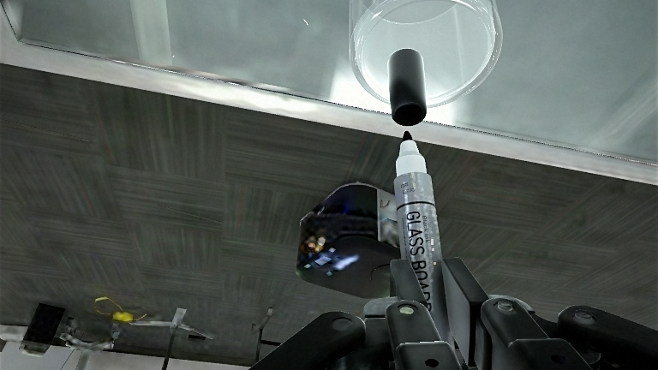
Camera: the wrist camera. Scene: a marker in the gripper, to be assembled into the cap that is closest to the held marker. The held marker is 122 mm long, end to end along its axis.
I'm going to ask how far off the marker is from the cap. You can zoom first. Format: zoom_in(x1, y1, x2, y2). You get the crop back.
zoom_in(350, 50, 460, 160)
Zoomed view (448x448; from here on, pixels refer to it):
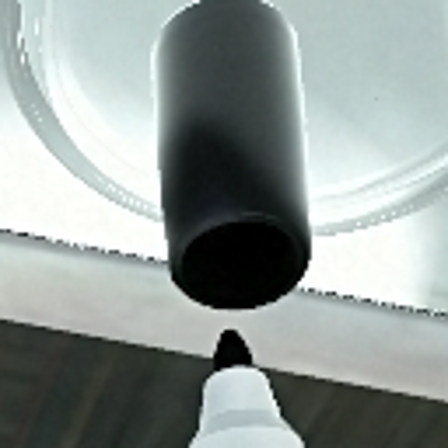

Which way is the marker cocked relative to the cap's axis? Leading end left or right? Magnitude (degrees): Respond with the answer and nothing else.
left, 2.4°

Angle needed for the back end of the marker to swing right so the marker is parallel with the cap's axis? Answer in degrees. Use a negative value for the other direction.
-2.4

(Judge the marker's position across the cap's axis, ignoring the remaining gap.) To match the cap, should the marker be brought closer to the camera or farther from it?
Farther

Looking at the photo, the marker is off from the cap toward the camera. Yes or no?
Yes

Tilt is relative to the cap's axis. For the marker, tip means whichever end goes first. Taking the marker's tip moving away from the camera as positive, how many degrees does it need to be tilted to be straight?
11.3°

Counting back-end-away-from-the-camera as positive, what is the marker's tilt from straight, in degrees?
11.3 degrees

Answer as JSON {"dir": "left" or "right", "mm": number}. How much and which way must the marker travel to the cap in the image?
{"dir": "right", "mm": 1.6}

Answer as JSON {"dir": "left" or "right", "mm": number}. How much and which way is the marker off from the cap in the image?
{"dir": "left", "mm": 1.6}

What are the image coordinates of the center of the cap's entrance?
(239, 264)

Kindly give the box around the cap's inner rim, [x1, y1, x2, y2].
[179, 221, 299, 304]

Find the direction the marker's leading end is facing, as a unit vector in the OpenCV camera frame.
[-0.03, -0.91, 0.42]

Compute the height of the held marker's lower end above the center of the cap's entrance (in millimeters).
11.7 mm

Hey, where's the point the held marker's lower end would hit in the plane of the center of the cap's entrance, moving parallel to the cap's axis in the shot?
(224, 255)
